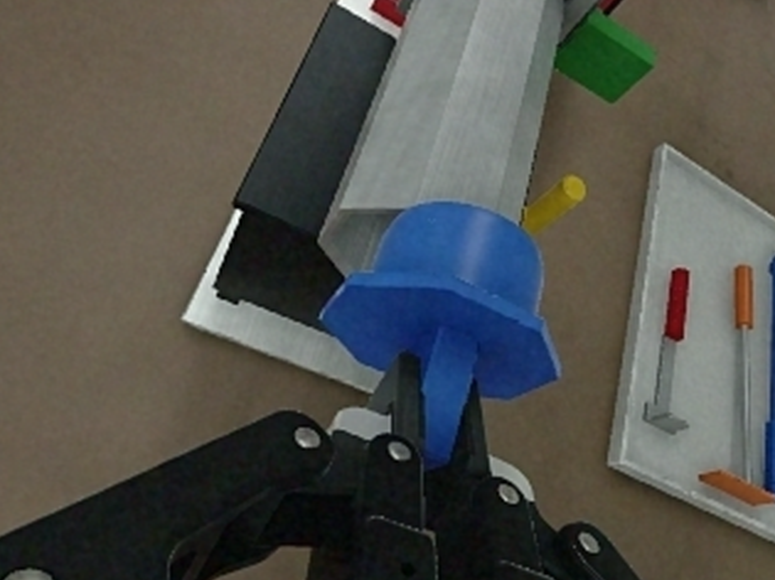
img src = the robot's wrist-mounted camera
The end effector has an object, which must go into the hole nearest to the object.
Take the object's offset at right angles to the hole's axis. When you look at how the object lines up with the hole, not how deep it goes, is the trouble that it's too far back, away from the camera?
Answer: No
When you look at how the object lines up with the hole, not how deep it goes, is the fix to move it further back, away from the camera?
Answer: Yes
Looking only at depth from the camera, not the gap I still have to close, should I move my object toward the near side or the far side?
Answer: Toward the far side.
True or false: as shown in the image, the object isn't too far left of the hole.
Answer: True
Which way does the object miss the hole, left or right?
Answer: right
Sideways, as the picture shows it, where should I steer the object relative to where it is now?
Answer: Further left
